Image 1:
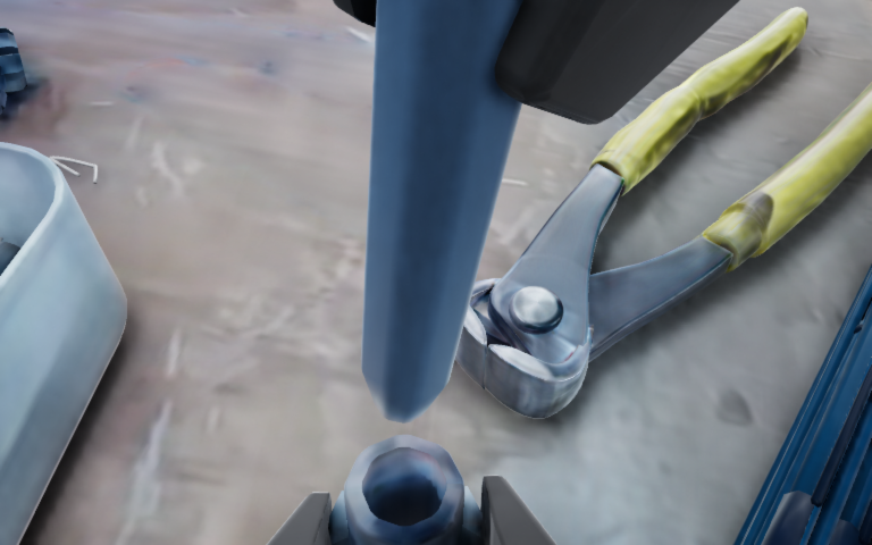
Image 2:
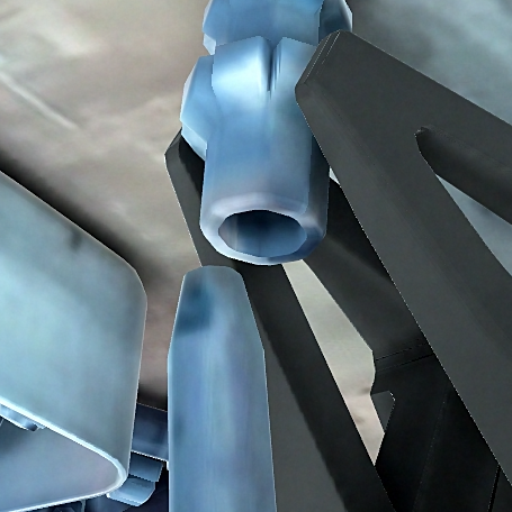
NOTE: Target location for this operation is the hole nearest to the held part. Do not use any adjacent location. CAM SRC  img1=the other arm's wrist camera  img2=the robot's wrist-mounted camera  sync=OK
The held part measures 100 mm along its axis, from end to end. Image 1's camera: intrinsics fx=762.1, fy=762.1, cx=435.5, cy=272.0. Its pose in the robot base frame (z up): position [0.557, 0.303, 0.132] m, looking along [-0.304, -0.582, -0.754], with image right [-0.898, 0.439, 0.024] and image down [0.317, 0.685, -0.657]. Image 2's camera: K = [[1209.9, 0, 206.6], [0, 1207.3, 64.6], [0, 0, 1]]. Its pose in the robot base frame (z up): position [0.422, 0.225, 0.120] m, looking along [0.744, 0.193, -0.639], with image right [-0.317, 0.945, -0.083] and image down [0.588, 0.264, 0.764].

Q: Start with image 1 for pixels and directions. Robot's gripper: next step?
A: Tilt the held part's back end 4° to the left and 5° further from the camera, pivoting on its leading end. Move the held part 7.0 mm nearer to the camera. Then guide it straight in.
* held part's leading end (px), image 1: (401, 397)
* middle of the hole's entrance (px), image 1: (404, 485)
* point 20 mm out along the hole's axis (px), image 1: (403, 400)
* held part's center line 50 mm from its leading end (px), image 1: (451, 70)
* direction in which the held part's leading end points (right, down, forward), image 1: [-0.10, 0.58, 0.81]
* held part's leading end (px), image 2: (212, 280)
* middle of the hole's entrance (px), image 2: (262, 233)
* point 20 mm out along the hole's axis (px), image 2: (252, 390)
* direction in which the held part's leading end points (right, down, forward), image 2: [-0.04, -0.77, 0.64]
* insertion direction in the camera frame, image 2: [0.08, -0.76, 0.64]
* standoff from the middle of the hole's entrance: 9.4 mm
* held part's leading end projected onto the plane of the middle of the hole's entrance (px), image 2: (218, 209)
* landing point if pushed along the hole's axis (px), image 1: (402, 435)
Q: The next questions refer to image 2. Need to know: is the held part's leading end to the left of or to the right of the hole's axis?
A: left
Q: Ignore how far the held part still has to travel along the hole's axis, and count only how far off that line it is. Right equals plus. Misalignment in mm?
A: -5.4 mm
